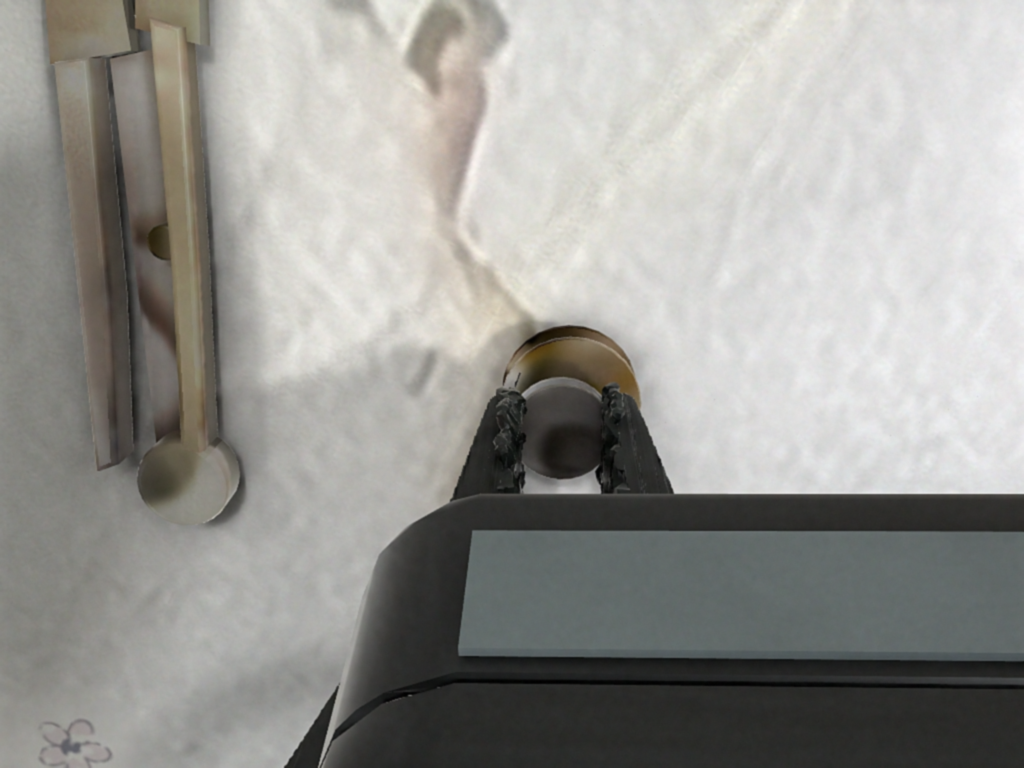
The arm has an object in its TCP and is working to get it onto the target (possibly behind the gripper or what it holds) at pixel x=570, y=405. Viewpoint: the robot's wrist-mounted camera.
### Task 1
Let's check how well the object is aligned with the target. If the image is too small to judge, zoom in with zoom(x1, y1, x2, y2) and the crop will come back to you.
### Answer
zoom(390, 280, 670, 560)
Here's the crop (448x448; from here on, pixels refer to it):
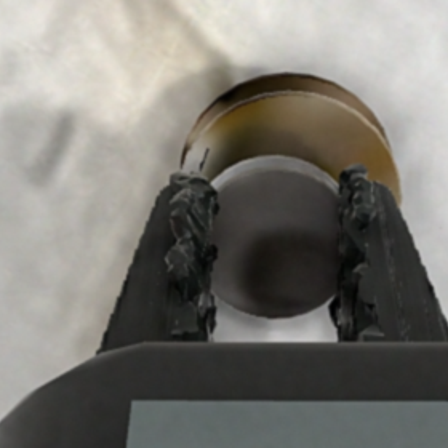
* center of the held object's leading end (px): (273, 230)
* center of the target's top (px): (289, 201)
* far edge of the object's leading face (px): (280, 302)
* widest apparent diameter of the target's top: 225 px
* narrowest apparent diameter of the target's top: 210 px
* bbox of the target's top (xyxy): [177, 93, 401, 303]
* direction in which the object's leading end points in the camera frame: [0.04, -0.35, 0.94]
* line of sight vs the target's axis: 20 degrees
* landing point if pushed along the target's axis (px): (273, 225)
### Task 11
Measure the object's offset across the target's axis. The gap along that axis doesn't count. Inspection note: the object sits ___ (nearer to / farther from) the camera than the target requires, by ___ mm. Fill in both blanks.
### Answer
Farther from, 2.6 mm
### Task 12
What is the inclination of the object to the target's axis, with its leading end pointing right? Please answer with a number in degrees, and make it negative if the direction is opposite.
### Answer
1
